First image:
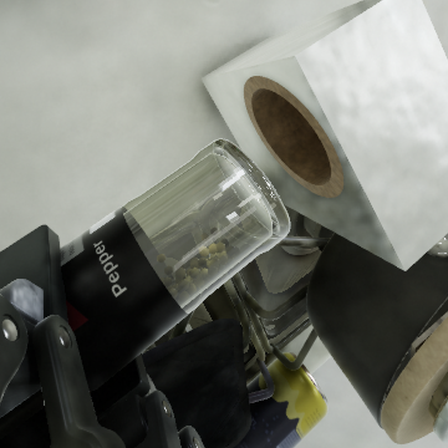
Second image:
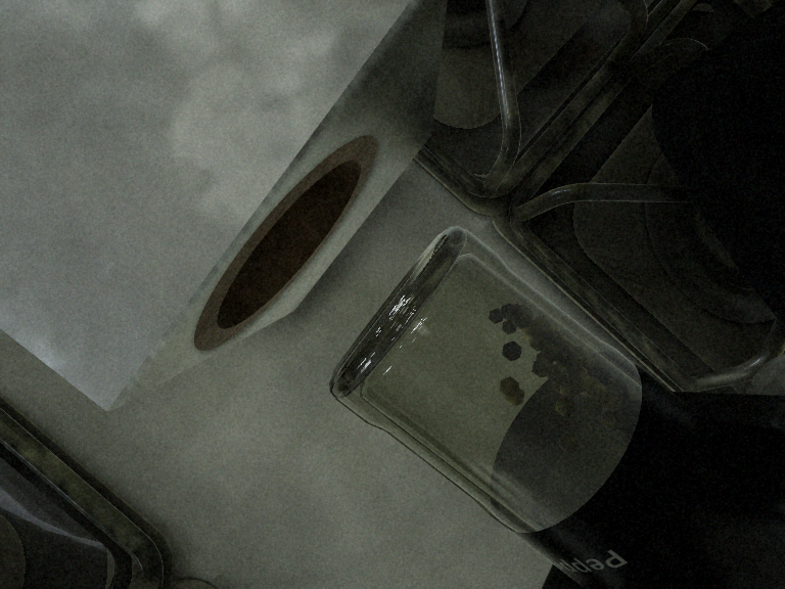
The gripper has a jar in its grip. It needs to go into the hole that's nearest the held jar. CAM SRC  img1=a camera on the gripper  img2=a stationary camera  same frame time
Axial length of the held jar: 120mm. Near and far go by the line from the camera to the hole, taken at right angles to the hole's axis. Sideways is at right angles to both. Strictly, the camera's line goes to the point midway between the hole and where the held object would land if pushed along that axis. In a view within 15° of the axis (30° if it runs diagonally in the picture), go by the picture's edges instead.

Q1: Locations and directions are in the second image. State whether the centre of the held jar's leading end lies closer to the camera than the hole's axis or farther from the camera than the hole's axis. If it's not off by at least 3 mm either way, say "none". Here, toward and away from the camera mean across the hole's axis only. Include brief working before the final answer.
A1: The second image: leading end at (386,301), hole at (294,246)
The first image: leading end at (254,181), hole at (287,137)
Let g be the gap along the axis, d the offset away from the second image's camera, and s the offset downward in the second image
s ≈ -3.1 mm
In the second image it looks 21.2 mm out along the axis: 0.98 g + 0.2 d = 21.2
In the first image it looks 6.6 mm across the axis (down is positive): -0.5 d - 0.87 s = 6.6
Solving: g = 23.2 mm, d = -7.8 mm
Final answer: closer

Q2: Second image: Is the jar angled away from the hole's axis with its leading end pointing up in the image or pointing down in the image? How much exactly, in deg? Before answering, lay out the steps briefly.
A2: Leading end at (386,301)
50 mm back along its center line: (576,448)
If it were straight, that would be at (572,451)
The difference has a component of 4.4 px up in the image
At about 4.8 px/mm, that's 4.4 / 4.8 = 0.9 mm
Its rear end leans asin(0.9 / 50) = 1° that way, so its leading end points down in the image
Final answer: down, 1°

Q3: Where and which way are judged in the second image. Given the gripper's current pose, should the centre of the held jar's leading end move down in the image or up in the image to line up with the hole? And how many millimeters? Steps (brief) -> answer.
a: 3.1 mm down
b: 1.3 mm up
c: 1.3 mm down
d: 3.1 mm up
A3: Leading end at (386,301), hole at (294,246)
Gap along the axis ≈ 23.3 mm
Pushed straight in, it lands at (297,230)
Its miss has a component of 14.4 px up in the image
Scale that way ≈ 4.7 px/mm
Offset = 14.4 / 4.7 = 3.1 mm
Final answer: a

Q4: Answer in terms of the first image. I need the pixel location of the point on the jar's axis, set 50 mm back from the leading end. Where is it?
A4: (141,266)

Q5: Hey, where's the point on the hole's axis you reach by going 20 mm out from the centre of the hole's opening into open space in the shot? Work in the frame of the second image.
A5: (365,303)

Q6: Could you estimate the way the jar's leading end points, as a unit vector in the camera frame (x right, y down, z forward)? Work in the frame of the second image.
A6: [-0.79, -0.61, -0.02]

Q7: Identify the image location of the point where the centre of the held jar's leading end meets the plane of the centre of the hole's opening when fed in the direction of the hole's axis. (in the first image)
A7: (301,148)

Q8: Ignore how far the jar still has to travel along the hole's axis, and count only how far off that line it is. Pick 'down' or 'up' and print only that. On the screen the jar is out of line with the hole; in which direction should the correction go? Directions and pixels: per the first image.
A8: up

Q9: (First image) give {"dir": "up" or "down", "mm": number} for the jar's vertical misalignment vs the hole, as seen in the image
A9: {"dir": "down", "mm": 6.7}

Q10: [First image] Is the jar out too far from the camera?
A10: No

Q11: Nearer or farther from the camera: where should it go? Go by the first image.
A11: farther
